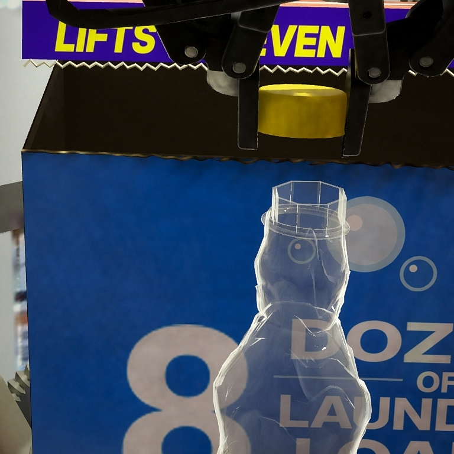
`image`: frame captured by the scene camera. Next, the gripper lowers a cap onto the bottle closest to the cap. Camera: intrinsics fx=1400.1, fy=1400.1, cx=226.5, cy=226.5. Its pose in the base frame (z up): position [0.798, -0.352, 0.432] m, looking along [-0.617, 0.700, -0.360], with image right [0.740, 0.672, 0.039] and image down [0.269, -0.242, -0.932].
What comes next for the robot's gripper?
Tilt the cap's top 6° toward the viewer, pivoting on its lower end. Move the cap 5 mm to the right and 12 mm away from the viewer. Then push it straight on.

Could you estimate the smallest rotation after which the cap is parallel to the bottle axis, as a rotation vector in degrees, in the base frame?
[5, 5, 0]

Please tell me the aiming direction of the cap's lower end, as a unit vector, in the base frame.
[0.08, -0.08, -0.99]

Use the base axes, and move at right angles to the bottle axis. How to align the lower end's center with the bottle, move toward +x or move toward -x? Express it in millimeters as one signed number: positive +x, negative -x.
-4

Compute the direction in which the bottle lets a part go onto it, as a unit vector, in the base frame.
[0.00, 0.00, -1.00]

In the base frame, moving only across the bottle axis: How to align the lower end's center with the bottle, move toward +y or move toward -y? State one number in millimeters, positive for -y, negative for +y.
-13

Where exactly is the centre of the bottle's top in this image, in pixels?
(309, 192)

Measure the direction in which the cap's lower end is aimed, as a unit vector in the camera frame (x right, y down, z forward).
[-0.03, 0.97, 0.25]

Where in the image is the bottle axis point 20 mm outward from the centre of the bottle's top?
(312, 144)

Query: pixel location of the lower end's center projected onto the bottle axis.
(313, 122)

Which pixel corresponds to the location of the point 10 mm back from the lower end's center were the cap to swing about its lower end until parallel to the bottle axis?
(301, 105)

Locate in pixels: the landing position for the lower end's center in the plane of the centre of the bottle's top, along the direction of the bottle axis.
(295, 202)

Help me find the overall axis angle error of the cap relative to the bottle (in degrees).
6

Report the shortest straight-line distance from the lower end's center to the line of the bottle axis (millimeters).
13
